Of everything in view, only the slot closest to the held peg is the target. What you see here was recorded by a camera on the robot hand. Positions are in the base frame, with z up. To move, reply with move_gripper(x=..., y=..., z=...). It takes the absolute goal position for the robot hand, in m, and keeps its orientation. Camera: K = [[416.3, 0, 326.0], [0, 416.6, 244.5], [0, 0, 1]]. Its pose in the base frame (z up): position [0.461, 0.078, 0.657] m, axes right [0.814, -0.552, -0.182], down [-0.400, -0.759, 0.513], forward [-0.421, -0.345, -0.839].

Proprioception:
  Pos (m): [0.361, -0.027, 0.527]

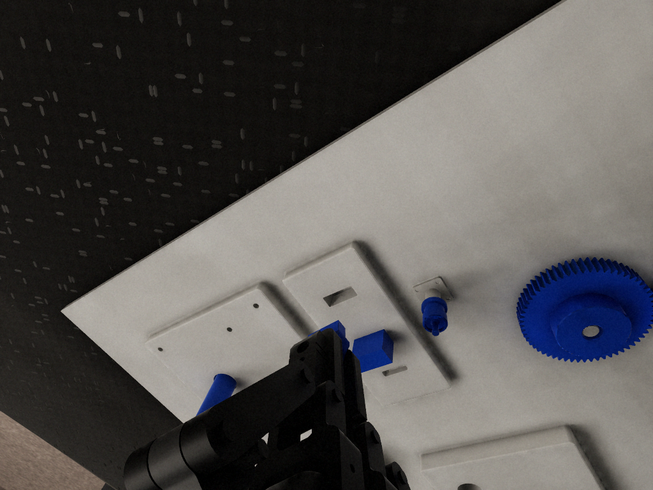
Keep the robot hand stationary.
move_gripper(x=0.361, y=-0.027, z=0.527)
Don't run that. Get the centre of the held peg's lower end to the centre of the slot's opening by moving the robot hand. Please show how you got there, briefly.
Now at [0.361, -0.027, 0.527]
Move by [-0.001, -0.005, -0.035]
x: 0.361 - 0.001 = 0.360
y: -0.027 - 0.005 = -0.032
z: 0.527 - 0.035 = 0.492
Answer: move_gripper(x=0.360, y=-0.032, z=0.492)
